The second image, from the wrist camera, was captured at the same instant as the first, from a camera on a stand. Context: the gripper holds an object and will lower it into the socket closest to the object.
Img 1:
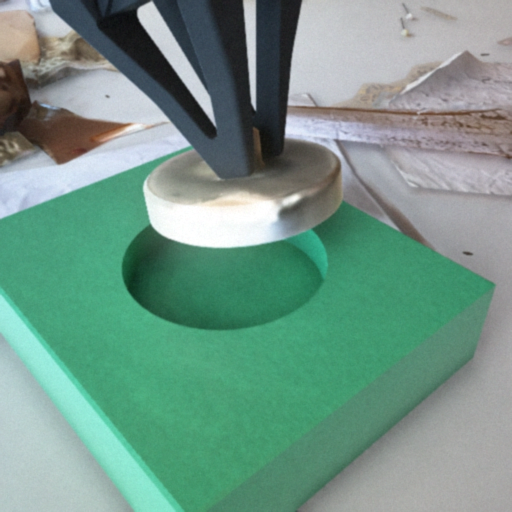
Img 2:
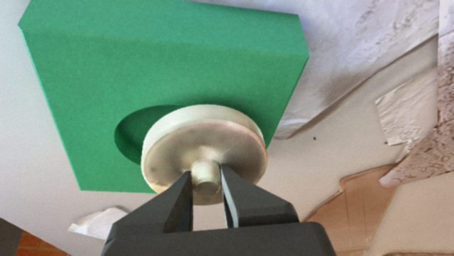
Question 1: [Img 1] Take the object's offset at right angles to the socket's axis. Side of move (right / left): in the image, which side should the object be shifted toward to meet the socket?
Left

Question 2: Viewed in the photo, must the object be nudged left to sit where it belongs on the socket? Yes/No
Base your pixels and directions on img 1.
Yes

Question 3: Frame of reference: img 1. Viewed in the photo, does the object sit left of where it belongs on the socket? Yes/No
No

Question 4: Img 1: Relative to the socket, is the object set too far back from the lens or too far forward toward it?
Too far back from the lens, 17.7 mm.

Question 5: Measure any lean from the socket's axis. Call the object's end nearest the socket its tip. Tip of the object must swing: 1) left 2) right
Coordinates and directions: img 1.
1

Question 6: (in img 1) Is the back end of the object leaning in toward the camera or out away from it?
away

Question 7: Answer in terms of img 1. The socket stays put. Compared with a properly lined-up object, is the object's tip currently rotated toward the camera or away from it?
The tip is rotated 9.9° toward the camera.
